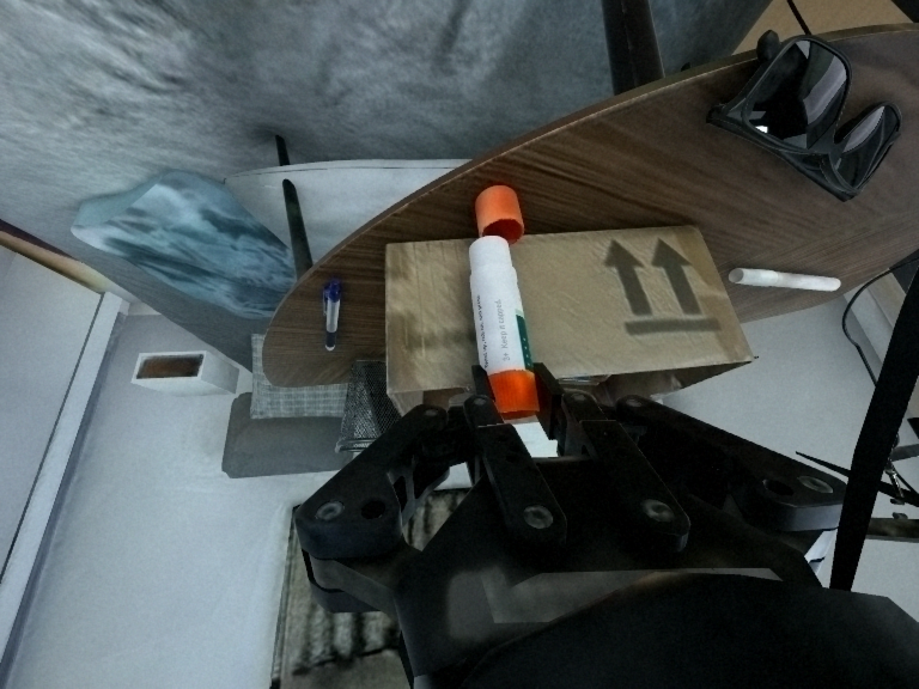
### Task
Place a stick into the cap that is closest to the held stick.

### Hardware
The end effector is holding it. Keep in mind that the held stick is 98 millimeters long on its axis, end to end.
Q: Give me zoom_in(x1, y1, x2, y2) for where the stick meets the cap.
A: zoom_in(390, 190, 620, 420)
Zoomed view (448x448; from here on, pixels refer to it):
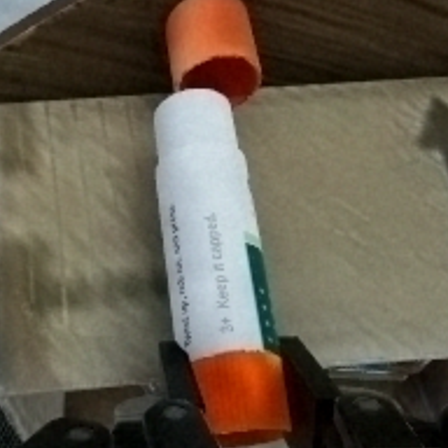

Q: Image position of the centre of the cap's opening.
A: (217, 85)

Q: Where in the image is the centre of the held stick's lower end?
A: (192, 115)

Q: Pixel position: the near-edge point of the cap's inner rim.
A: (213, 57)

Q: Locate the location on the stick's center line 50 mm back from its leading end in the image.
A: (214, 262)

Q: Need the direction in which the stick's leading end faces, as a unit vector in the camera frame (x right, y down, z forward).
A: [-0.09, -0.92, 0.38]

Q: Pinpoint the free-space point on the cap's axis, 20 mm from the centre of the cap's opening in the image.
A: (228, 140)

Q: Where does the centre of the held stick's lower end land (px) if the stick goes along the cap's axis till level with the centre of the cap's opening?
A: (189, 98)

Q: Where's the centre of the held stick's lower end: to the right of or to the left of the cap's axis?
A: left

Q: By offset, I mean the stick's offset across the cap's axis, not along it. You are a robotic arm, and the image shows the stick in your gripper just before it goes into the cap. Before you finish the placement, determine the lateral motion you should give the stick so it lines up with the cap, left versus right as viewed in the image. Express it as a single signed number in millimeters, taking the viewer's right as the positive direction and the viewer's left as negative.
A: +9.1 mm

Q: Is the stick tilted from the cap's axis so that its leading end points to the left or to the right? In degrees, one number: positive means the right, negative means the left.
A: 1

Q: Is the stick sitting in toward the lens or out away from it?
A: out

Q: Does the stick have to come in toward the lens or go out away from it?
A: in
